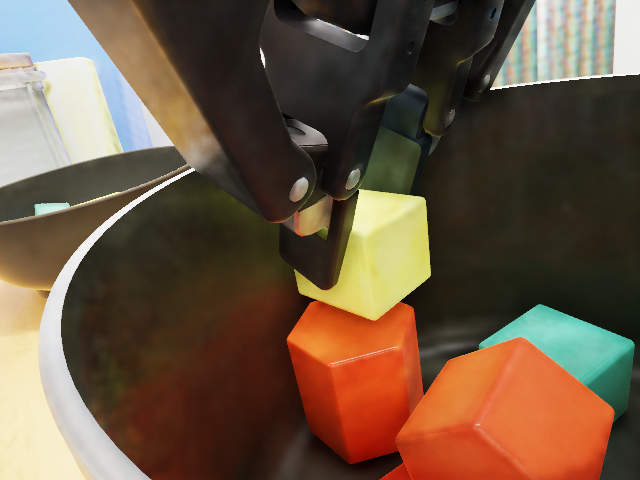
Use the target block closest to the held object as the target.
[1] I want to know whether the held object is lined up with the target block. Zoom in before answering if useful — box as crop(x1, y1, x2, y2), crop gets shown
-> crop(240, 130, 540, 430)
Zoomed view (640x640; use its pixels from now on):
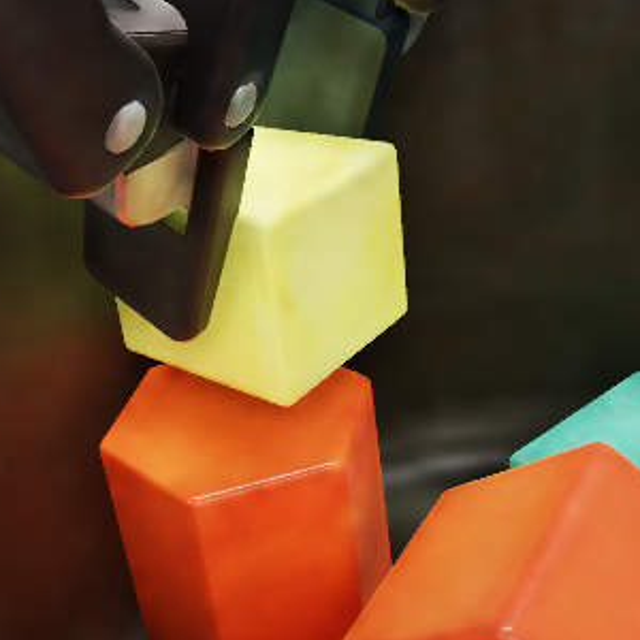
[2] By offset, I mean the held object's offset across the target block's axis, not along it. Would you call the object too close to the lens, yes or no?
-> No
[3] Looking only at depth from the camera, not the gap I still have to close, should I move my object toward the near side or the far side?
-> Toward the near side.
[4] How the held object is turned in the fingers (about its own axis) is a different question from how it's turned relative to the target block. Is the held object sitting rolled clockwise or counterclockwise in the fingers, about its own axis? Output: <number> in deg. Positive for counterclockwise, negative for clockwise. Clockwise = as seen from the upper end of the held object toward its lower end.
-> 0
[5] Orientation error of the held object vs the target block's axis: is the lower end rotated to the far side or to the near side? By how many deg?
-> near side, 1°
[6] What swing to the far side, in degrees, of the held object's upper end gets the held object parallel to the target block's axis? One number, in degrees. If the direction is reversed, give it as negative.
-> -1
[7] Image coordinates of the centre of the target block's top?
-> (235, 409)
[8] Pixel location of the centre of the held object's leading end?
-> (265, 332)
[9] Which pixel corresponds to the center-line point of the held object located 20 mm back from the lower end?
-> (249, 214)
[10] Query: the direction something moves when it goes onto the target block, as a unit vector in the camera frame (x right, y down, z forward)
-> [0.18, 0.90, 0.40]
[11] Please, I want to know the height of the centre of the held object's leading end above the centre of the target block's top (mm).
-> 7 mm
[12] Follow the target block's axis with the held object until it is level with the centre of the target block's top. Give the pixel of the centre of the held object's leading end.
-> (271, 370)
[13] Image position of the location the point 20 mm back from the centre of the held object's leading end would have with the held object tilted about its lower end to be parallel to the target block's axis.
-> (246, 215)
